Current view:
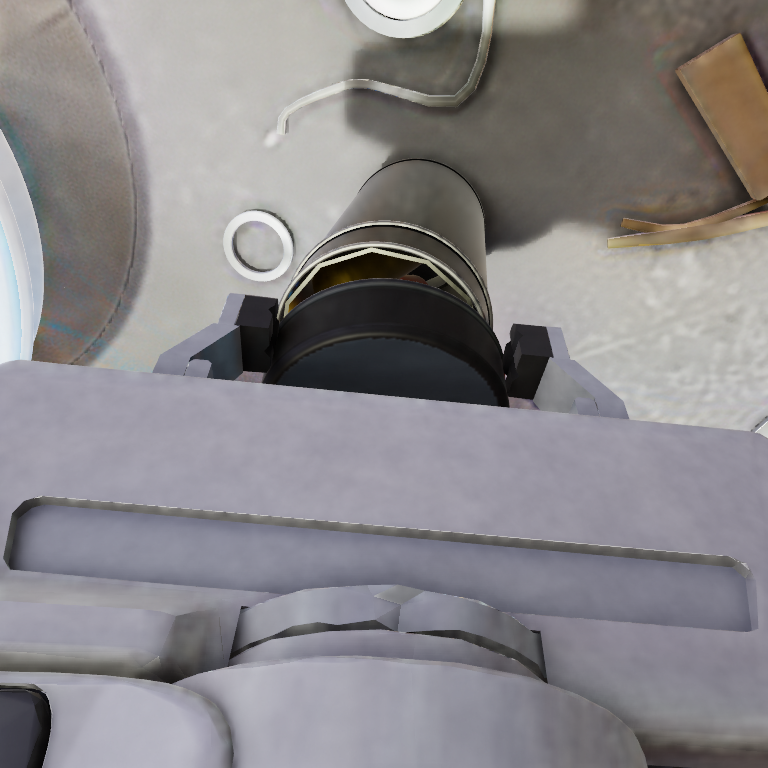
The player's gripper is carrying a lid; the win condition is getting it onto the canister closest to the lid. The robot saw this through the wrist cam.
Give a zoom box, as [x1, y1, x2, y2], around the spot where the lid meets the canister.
[170, 180, 610, 620]
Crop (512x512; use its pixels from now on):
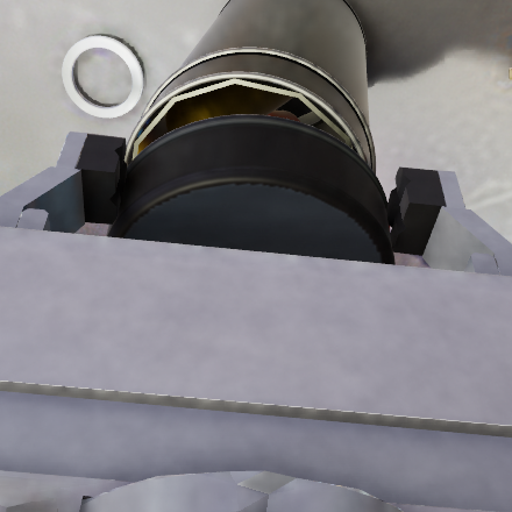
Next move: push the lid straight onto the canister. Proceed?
Not yet. Tilt the lid's back end 10 degrees left and 13 degrees toward the camera, pivoting on its leading end. Shift the lid 4.5 mm left and 3.2 mm toward the camera. Then slide it straight on.
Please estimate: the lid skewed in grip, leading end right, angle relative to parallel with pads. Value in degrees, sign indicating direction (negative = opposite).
-1
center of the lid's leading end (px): [249, 230]
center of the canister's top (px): [243, 198]
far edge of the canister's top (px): [214, 299]
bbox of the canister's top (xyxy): [119, 72, 373, 304]
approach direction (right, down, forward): [0.13, -0.48, 0.87]
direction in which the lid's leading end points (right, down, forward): [0.02, -0.69, 0.73]
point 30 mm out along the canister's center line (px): [228, 245]
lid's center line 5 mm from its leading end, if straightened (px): [247, 238]
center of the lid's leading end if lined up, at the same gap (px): [238, 216]
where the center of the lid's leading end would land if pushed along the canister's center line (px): [254, 211]
